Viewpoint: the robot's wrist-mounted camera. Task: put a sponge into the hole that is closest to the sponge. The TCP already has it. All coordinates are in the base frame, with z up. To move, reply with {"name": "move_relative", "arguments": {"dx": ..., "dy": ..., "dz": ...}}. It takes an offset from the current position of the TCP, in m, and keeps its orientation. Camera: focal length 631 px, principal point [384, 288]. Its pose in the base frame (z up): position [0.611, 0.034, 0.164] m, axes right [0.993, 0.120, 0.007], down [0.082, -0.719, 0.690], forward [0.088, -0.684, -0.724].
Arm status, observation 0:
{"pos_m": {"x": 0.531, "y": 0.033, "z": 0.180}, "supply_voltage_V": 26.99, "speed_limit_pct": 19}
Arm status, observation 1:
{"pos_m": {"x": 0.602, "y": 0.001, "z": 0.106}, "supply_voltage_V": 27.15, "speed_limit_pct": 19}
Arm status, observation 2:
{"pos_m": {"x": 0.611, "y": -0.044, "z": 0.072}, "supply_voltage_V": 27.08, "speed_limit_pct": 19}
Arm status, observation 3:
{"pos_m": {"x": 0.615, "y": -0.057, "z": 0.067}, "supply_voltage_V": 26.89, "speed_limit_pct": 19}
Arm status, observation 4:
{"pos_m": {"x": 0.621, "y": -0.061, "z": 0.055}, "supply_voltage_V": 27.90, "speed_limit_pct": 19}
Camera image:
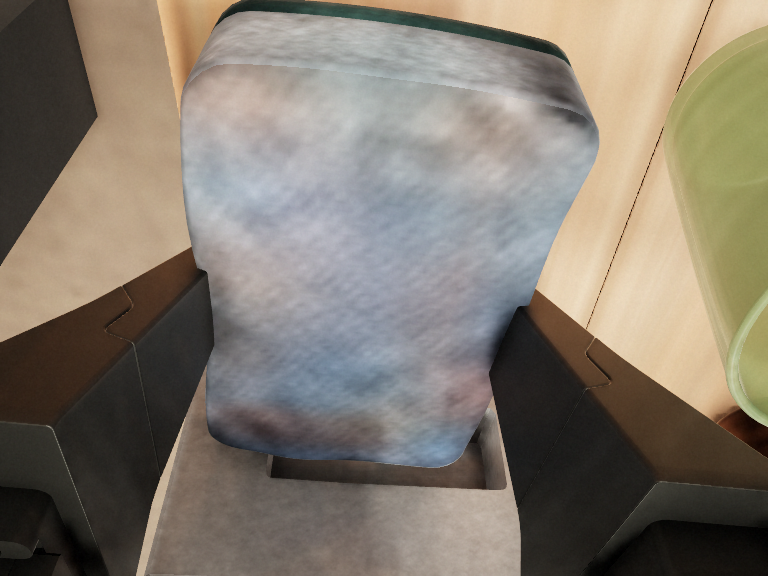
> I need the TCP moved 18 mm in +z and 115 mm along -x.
{"name": "move_relative", "arguments": {"dx": -0.115, "dy": 0.000, "dz": 0.018}}
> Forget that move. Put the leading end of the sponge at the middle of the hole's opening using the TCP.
{"name": "move_relative", "arguments": {"dx": 0.015, "dy": -0.008, "dz": 0.000}}
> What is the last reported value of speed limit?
19%
